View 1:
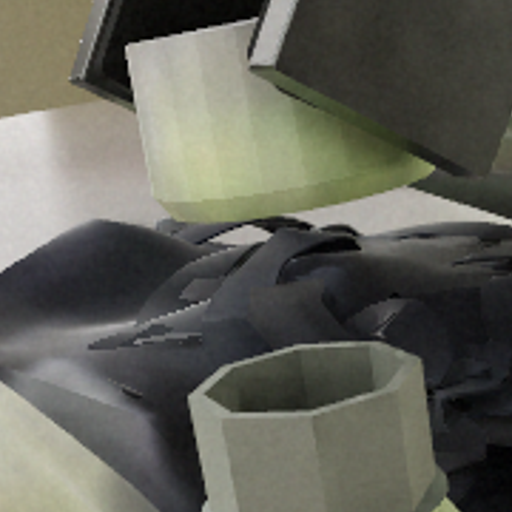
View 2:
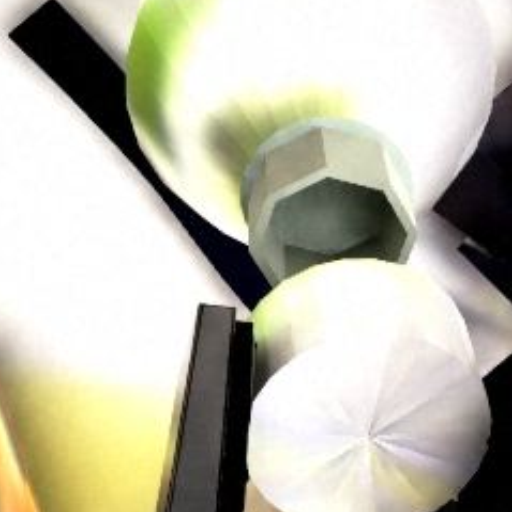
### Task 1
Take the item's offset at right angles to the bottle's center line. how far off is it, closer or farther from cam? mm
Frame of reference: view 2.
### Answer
farther, 4.4 mm
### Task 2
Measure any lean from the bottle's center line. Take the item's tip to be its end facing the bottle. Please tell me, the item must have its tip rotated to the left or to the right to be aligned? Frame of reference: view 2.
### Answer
To the right.
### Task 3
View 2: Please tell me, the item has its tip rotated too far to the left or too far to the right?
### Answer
Too far to the left.
